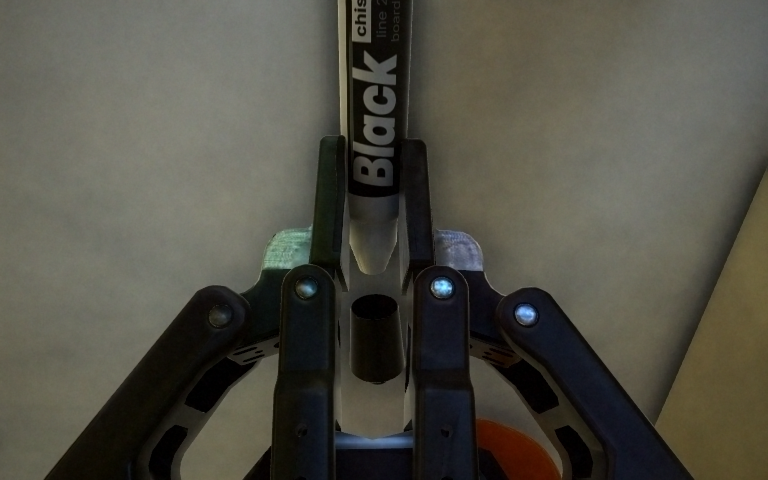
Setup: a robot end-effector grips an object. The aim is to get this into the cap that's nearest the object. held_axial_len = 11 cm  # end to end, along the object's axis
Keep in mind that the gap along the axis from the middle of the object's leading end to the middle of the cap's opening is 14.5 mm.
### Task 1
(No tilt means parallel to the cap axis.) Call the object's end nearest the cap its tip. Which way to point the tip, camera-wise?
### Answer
Toward the camera.
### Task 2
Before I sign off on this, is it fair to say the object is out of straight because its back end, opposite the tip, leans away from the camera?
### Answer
No
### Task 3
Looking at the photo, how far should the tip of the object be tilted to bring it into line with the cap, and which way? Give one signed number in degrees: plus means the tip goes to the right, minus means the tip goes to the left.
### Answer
3°
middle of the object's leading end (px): (372, 267)
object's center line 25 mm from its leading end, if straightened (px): (368, 192)
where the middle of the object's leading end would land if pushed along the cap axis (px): (374, 307)
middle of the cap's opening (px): (374, 306)
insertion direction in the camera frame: [0.04, 0.90, 0.44]
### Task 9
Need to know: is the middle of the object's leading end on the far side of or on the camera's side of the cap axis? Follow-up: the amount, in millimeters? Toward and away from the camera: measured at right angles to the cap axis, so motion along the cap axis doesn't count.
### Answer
0 mm
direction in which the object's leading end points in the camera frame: [-0.02, 0.87, 0.49]
